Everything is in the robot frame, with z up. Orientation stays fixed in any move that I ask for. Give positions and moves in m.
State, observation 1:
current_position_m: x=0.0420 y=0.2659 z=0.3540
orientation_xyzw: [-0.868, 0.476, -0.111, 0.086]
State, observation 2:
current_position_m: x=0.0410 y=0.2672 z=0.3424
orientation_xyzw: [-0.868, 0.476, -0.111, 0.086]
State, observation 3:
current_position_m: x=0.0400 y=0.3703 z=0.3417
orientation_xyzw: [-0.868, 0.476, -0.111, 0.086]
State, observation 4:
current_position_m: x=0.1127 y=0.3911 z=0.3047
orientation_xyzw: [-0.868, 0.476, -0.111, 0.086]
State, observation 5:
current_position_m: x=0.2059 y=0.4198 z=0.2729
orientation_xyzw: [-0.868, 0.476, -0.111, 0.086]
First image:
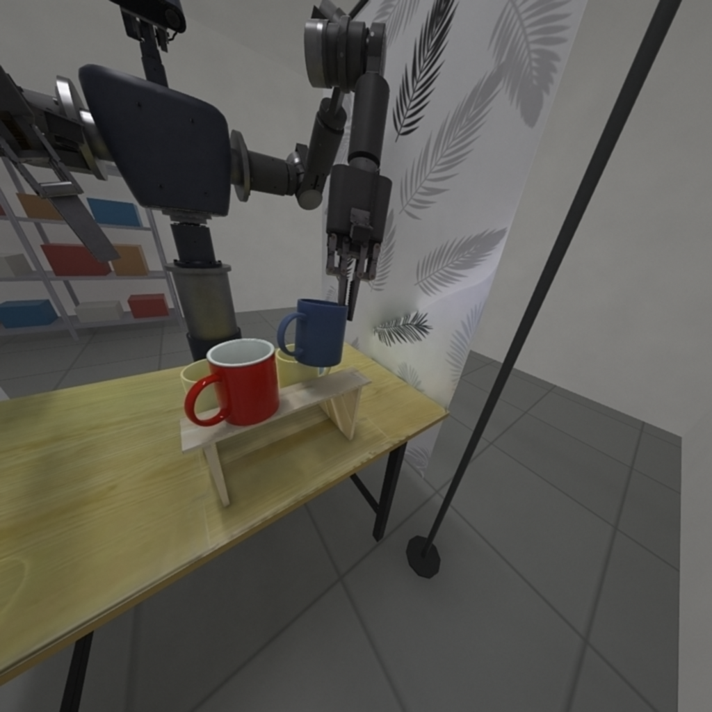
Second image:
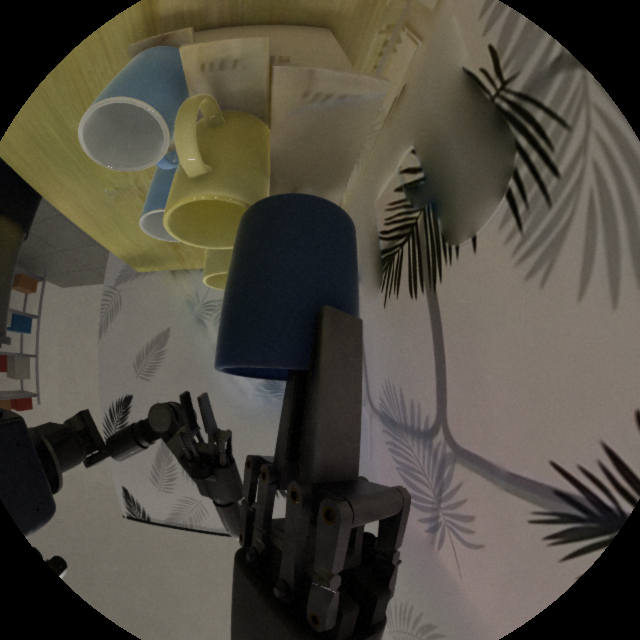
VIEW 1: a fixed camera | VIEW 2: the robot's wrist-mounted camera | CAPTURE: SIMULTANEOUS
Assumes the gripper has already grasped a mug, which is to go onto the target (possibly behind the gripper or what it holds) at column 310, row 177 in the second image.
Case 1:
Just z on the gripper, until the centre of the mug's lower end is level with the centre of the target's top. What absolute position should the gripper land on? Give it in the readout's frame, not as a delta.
x=0.2059 y=0.4198 z=0.2221
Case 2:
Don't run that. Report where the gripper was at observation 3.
x=0.0400 y=0.3703 z=0.3417
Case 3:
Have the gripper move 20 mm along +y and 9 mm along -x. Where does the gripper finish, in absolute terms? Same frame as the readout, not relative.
x=0.1969 y=0.4398 z=0.2729
